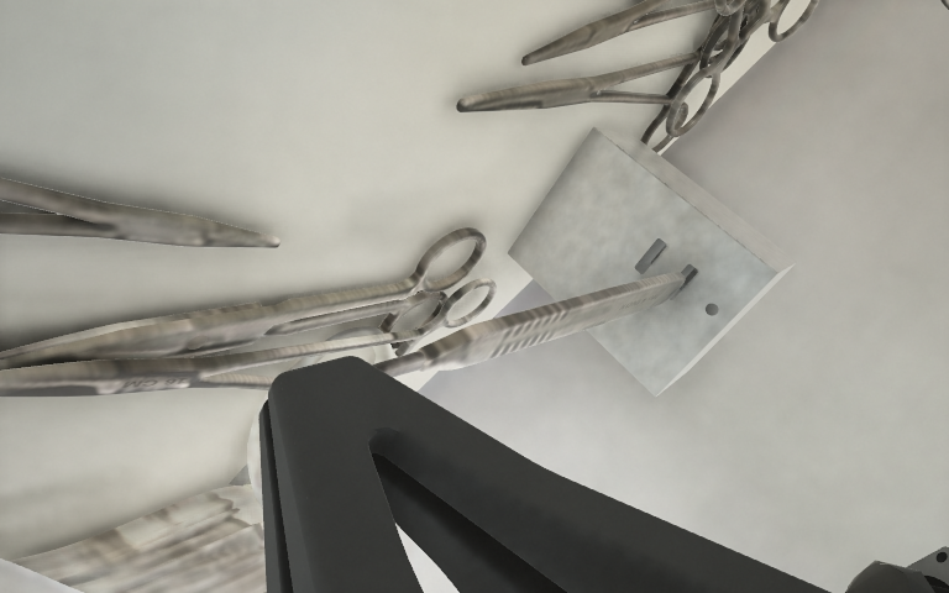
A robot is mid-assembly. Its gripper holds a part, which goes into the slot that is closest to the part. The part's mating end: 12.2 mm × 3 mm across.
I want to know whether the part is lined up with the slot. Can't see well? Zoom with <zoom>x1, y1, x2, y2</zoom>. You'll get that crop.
<zoom>590, 240, 730, 380</zoom>
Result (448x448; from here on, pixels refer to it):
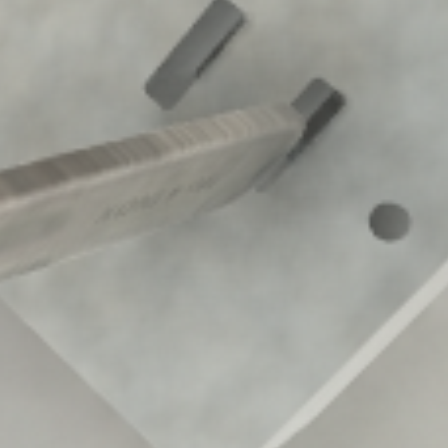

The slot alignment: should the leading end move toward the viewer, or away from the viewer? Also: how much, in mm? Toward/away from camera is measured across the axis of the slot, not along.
Away, 0.5 mm

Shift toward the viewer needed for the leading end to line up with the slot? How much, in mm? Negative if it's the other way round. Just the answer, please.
-0.5

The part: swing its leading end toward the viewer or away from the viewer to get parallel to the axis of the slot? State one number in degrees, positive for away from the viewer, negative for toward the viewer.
5.3

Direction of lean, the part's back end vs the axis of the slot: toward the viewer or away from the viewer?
Away

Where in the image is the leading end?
[274, 148]

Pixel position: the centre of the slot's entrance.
[289, 135]

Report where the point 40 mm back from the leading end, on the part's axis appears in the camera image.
[78, 204]

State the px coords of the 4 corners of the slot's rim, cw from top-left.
[317, 74], [348, 100], [262, 196], [232, 170]

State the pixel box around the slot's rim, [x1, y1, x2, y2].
[232, 74, 348, 196]

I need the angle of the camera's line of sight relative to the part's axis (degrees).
23.4°

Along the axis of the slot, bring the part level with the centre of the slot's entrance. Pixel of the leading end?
[296, 139]

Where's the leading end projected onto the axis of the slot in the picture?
[266, 144]

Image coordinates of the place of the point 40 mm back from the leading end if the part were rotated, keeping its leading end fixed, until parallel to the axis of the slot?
[123, 205]

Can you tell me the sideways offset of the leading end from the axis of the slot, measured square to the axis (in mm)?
0.8 mm
